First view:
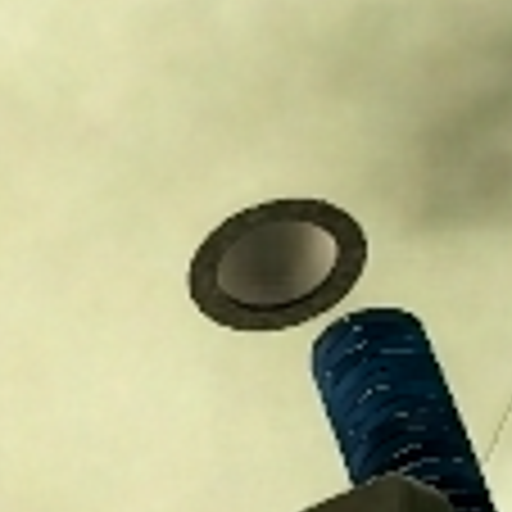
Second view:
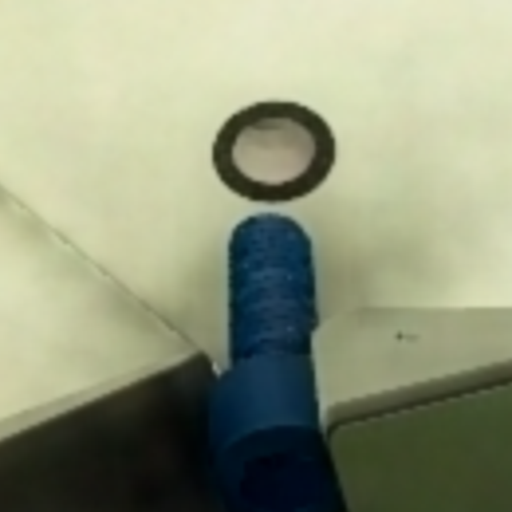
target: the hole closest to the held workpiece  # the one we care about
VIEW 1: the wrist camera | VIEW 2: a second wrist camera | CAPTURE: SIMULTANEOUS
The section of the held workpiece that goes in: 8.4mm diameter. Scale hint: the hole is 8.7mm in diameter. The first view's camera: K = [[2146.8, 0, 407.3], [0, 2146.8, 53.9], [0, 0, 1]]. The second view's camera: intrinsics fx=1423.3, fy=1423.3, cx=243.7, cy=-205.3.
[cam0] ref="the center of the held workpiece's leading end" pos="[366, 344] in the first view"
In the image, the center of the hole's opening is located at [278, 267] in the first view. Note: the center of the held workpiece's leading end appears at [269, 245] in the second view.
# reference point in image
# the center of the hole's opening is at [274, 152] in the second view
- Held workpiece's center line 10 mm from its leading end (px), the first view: [405, 457]
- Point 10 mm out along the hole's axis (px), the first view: [311, 369]
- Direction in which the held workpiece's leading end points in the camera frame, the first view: [-0.27, -0.62, 0.73]
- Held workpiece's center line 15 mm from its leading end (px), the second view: [278, 357]
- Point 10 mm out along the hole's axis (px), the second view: [281, 215]
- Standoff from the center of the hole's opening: 9.7 mm
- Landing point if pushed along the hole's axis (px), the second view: [264, 183]
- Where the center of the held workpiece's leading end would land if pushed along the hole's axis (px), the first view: [331, 247]
